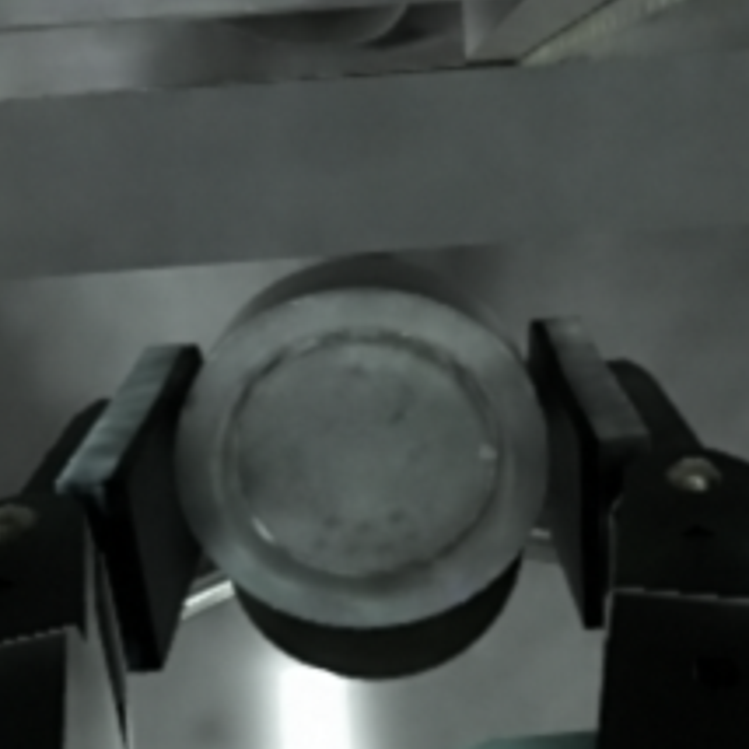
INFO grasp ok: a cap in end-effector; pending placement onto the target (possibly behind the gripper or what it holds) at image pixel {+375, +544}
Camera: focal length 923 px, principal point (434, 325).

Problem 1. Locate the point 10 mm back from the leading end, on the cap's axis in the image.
(365, 458)
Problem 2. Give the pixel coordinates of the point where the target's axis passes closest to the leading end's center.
(376, 577)
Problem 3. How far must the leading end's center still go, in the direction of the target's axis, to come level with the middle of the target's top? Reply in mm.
9.9 mm
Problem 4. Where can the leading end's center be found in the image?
(367, 420)
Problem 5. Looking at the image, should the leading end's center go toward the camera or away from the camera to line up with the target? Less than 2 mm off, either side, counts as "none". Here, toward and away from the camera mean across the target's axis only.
away
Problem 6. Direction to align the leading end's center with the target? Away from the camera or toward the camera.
away
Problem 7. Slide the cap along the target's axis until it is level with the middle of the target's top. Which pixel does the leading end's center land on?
(367, 399)
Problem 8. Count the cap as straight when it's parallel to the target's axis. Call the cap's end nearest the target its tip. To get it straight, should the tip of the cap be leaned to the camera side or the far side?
Lean it 8° to the far side.
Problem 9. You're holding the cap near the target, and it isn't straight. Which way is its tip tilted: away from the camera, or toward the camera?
toward
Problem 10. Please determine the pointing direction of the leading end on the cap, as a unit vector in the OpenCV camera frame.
[-0.05, -0.32, 0.95]
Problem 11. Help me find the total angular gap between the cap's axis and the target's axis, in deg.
8°
